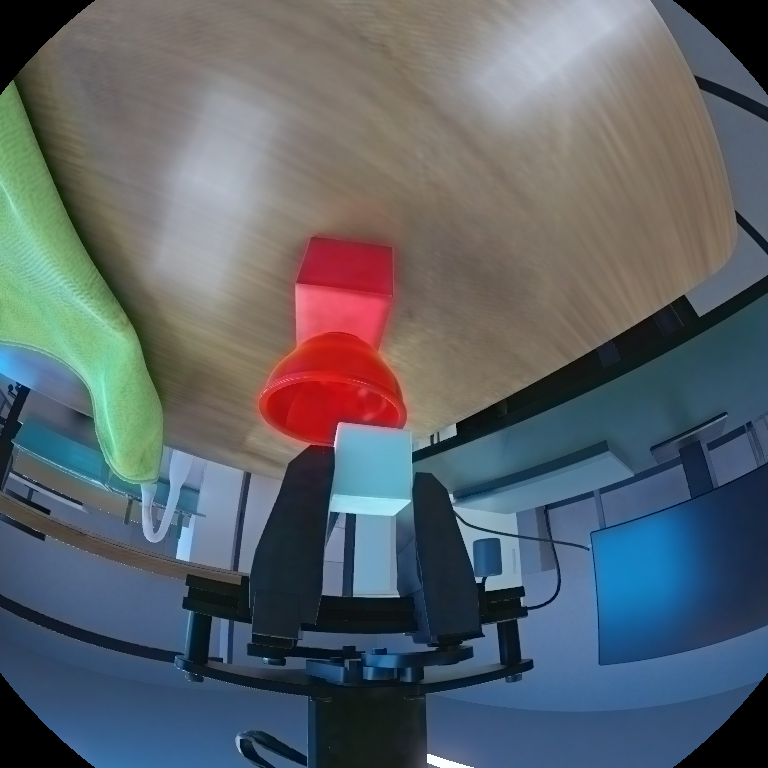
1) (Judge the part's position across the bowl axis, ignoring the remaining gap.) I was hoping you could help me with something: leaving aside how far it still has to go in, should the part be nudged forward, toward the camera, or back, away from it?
forward
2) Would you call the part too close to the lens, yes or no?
No
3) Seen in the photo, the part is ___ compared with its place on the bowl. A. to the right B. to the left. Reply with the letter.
A
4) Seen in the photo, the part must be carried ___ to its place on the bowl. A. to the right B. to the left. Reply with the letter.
B
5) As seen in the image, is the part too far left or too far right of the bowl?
Too far right
